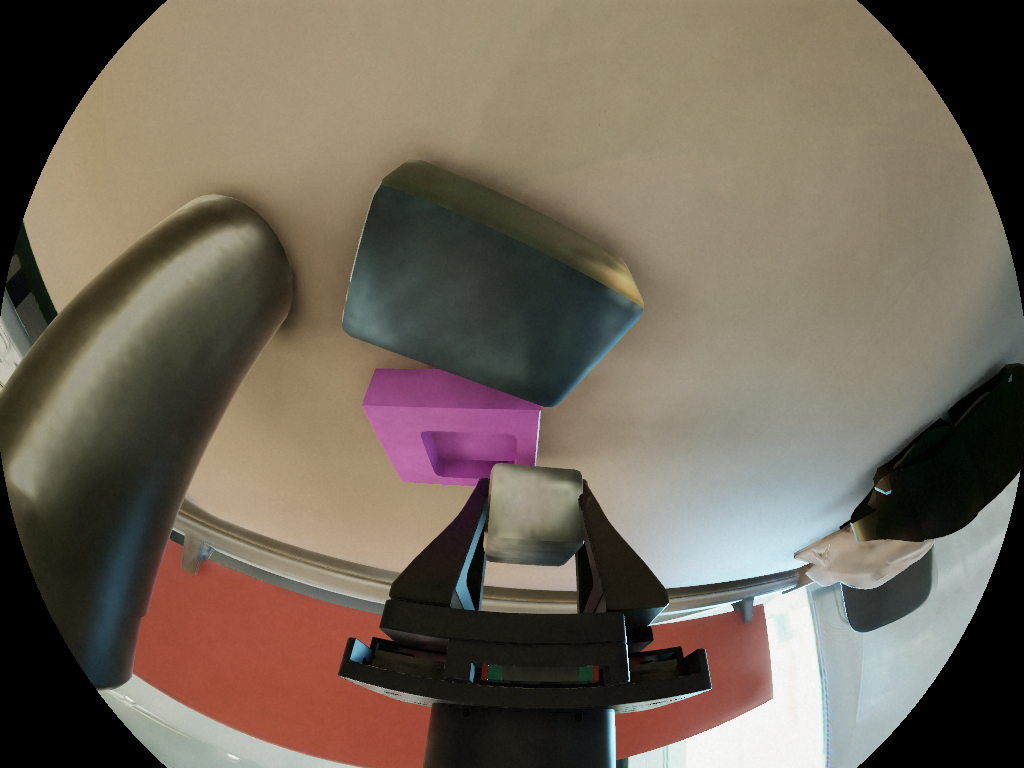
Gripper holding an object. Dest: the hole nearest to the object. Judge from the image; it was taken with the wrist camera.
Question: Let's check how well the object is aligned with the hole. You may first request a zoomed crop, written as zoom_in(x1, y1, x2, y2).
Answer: zoom_in(360, 370, 700, 710)
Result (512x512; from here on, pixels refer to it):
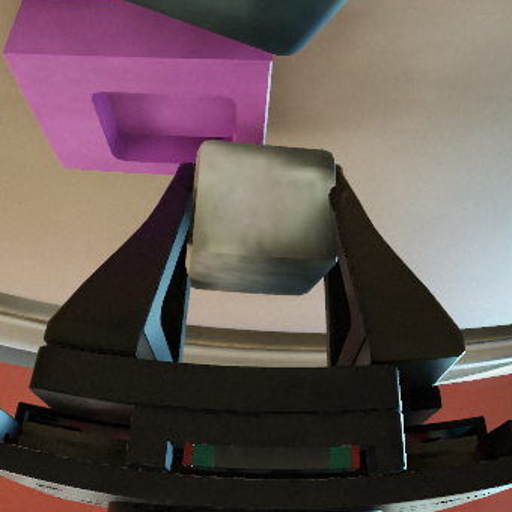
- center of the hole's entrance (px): (168, 132)
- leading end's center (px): (259, 172)
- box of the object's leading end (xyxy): [195, 135, 334, 200]
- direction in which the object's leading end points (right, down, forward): [0.06, -0.72, 0.69]
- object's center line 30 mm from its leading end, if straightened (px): (258, 263)
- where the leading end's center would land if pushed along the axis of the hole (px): (259, 134)
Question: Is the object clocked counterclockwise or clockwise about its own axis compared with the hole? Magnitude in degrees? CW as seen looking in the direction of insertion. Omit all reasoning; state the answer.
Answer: clockwise, 6°
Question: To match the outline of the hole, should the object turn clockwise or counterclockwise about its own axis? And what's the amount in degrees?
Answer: counterclockwise, 6°
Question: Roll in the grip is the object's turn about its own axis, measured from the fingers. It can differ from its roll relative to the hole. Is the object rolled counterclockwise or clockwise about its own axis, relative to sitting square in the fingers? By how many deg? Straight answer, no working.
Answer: clockwise, 8°
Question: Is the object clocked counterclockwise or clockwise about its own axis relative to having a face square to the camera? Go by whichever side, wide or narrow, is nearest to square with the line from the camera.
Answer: clockwise
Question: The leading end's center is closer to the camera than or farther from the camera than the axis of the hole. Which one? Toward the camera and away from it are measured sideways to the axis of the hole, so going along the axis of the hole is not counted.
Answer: closer
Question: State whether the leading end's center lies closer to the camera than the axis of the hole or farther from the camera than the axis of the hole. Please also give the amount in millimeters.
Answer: closer, 2 mm
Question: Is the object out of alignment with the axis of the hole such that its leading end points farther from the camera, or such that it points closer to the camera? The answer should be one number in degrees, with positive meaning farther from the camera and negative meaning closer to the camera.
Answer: 1
